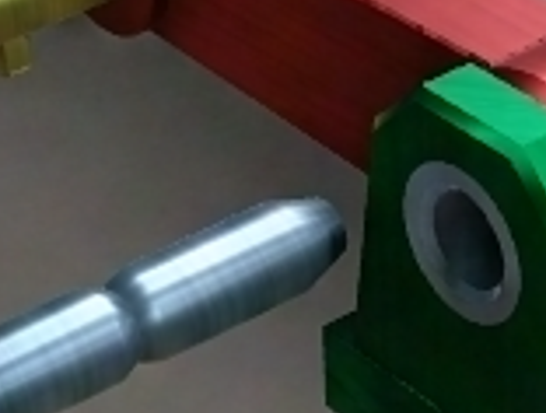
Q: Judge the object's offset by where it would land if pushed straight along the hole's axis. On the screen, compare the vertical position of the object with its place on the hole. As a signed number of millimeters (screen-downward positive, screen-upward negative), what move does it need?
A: +5 mm
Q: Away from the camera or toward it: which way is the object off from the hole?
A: away
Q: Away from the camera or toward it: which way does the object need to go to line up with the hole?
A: toward
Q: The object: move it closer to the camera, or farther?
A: Closer
